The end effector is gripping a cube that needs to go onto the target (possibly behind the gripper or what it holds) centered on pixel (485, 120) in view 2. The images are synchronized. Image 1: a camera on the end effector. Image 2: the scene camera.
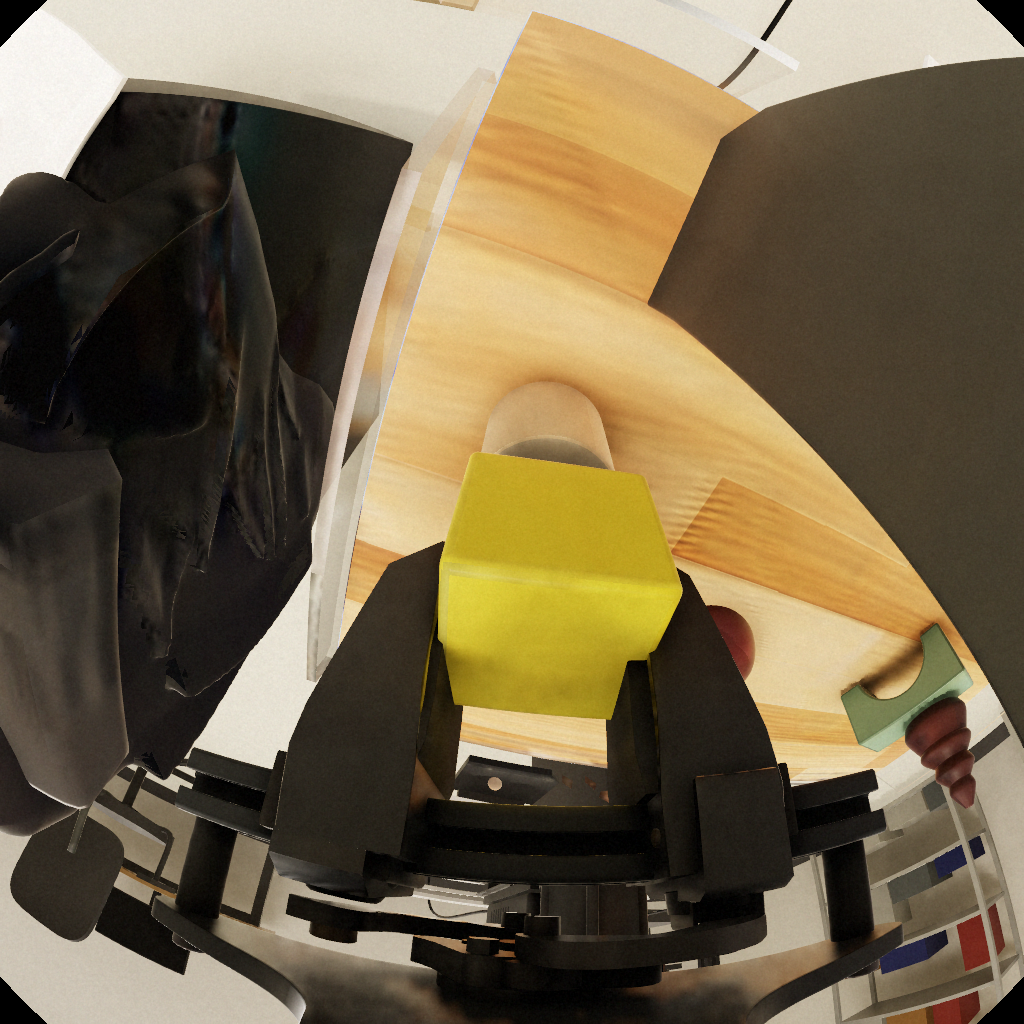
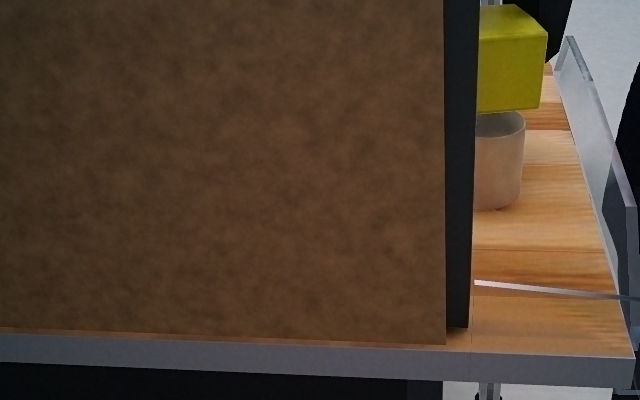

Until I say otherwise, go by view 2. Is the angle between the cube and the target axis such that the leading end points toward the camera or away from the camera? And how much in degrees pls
away, 1 degree

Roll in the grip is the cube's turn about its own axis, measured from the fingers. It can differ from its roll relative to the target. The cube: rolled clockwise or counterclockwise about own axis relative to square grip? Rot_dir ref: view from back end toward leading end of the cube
clockwise
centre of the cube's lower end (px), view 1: (546, 532)
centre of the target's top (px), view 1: (546, 502)
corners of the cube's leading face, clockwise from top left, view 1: (471, 447), (646, 472), (605, 600), (460, 583)
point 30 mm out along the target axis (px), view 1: (546, 618)
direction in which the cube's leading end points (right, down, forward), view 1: [0.06, -0.56, 0.83]
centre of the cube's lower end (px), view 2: (487, 95)
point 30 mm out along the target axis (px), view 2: (490, 41)
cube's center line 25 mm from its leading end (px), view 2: (492, 29)
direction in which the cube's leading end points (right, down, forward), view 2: [0.03, 0.85, 0.53]
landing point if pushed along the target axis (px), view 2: (485, 119)
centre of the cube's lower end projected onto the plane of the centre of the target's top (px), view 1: (546, 502)
